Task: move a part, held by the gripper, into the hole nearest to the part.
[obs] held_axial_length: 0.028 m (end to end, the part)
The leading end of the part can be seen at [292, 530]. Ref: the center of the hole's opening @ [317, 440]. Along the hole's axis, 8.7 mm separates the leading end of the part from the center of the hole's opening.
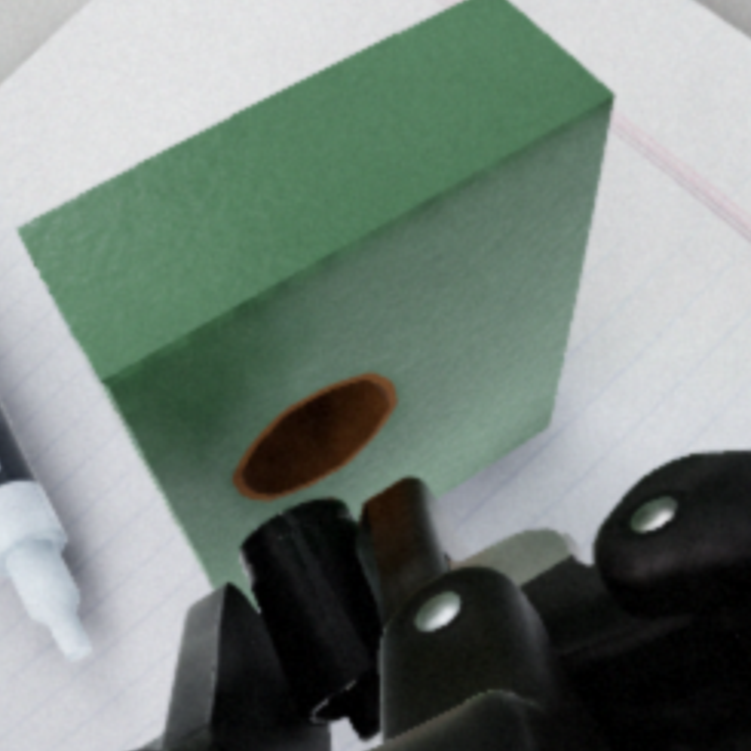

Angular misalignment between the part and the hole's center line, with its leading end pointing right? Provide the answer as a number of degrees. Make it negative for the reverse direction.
5.4
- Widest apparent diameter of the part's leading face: 121 px
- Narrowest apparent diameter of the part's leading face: 44 px
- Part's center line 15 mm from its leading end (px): [346, 633]
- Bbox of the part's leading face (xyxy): [237, 495, 346, 562]
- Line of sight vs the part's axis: 68.6°
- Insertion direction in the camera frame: [-0.51, -0.67, 0.54]
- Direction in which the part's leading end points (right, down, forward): [-0.42, -0.71, 0.56]
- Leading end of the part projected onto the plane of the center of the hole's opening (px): [257, 477]
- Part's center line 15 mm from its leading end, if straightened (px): [357, 627]
